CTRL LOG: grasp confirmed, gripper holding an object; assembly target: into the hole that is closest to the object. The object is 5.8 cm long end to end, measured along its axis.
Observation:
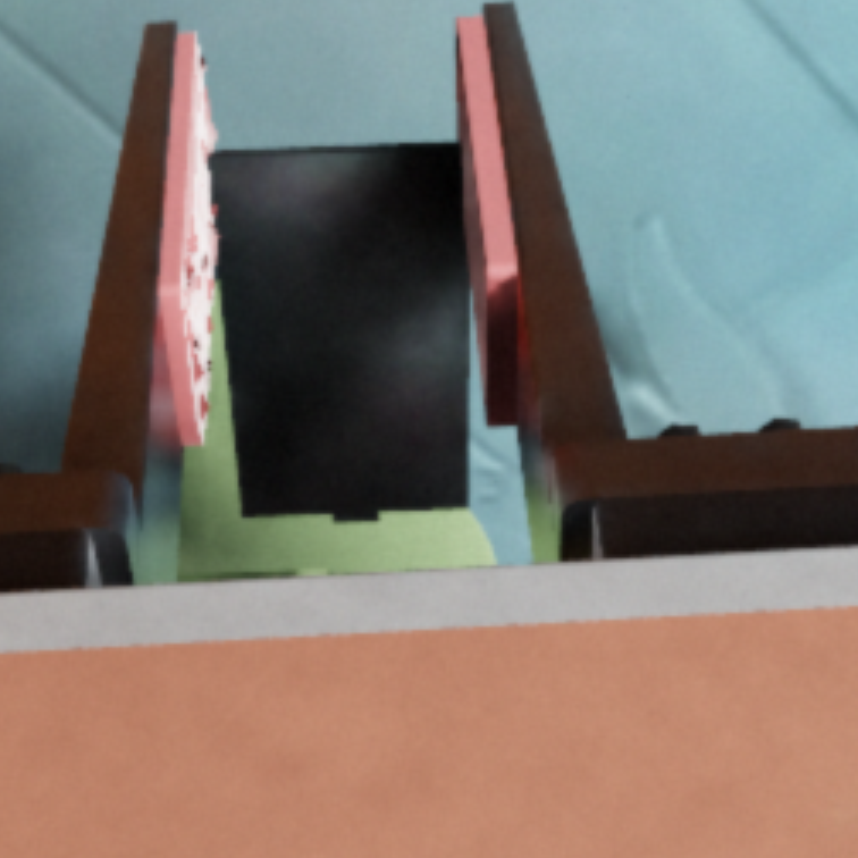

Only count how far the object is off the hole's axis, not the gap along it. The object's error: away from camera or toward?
Toward the camera.
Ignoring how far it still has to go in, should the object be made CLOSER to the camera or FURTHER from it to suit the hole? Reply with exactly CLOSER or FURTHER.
FURTHER
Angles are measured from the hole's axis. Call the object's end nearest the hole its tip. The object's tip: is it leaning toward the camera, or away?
away
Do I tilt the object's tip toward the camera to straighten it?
Yes.
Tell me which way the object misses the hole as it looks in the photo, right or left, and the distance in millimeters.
Right, 15 millimeters
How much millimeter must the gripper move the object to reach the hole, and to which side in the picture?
15 mm to the left
